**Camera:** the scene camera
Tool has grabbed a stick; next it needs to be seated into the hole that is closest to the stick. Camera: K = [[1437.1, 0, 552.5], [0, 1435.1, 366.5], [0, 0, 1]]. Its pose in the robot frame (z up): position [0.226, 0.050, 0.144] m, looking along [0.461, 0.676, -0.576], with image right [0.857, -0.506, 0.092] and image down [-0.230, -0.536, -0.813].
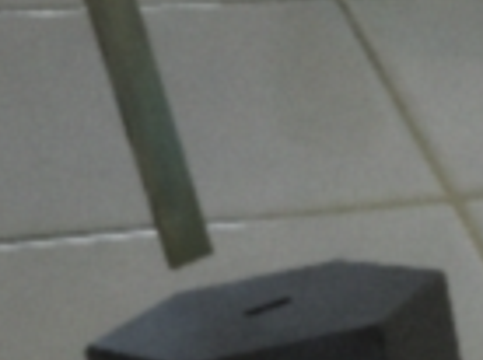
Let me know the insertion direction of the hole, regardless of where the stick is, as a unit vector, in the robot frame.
[0.05, -0.38, -0.93]
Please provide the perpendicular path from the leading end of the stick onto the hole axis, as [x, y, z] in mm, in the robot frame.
[4.6, -6.4, 2.8]
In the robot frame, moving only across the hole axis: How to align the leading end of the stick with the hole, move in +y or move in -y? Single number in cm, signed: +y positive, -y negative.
-0.6
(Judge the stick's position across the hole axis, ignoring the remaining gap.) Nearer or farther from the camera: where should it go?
nearer
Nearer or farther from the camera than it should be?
farther
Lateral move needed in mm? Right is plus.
6 mm
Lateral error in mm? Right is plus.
-6 mm
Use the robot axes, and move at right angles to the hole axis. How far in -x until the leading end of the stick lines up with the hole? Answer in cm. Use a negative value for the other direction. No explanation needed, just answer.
-0.5
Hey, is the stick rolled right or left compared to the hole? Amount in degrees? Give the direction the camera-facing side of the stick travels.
Unclear from this view: somewhere between 26 degrees left and 7 degrees right. A closer look or another angle would help.
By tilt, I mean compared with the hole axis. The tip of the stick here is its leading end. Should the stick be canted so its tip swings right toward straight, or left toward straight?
Left
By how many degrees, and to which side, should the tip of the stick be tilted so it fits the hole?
4° to the left
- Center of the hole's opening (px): [268, 306]
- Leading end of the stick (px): [191, 260]
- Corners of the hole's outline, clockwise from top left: [239, 314], [285, 297], [297, 299], [250, 316]
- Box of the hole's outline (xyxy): [239, 297, 297, 316]
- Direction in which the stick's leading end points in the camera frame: [0.19, 0.91, 0.38]
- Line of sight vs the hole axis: 77 degrees
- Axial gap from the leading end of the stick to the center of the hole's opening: 0.5 cm
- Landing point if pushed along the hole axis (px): [203, 308]
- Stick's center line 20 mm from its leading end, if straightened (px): [144, 61]
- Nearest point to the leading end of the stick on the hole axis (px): [257, 258]
